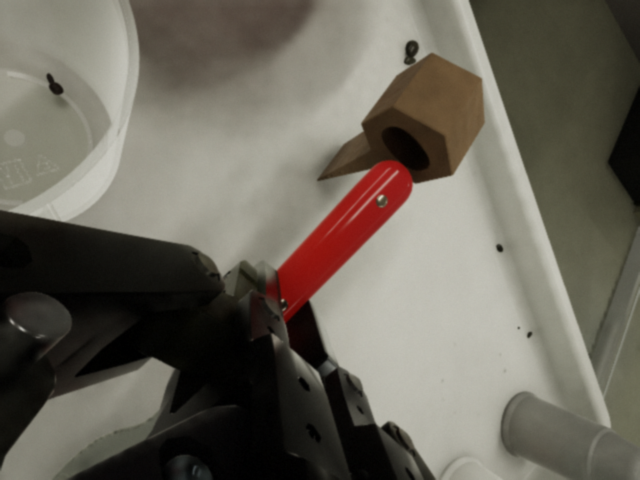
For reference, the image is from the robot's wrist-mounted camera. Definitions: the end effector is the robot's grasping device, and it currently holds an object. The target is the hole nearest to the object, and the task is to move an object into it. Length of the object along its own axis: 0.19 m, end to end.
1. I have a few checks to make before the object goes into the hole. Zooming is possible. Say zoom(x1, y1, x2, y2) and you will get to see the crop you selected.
zoom(260, 60, 520, 320)
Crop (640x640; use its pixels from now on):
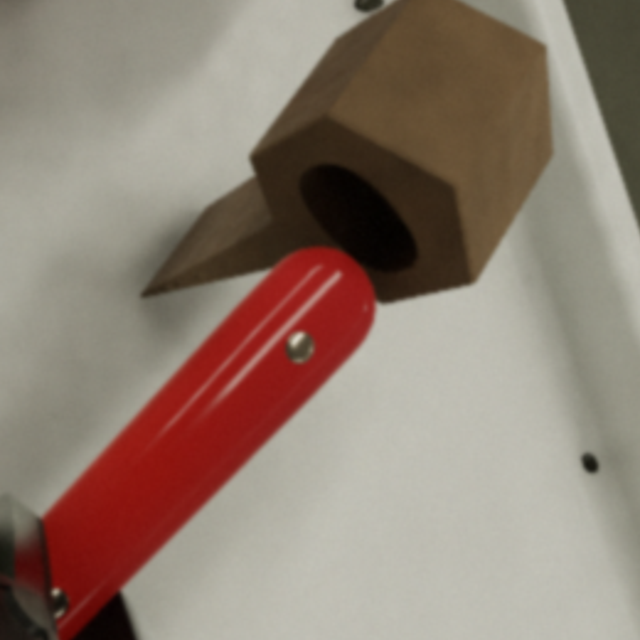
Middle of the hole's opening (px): (357, 220)
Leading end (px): (356, 267)
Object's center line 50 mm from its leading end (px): (122, 509)
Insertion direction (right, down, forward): [0.55, -0.78, 0.29]
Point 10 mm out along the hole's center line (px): (323, 271)
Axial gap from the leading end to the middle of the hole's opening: 0.33 cm
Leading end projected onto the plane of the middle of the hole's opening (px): (367, 250)
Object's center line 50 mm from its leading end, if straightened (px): (174, 541)
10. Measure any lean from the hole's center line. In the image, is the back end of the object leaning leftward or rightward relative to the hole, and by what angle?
Leftward, 9.8°
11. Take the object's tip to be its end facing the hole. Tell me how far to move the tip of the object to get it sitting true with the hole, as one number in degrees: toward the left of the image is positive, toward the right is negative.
9.8°
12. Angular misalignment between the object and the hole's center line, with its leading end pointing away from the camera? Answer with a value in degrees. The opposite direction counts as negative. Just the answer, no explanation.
-9.3
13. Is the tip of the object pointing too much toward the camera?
Yes
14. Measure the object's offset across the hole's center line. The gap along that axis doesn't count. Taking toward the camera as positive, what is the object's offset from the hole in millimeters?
-5.1 mm
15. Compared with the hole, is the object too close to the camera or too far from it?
Too far
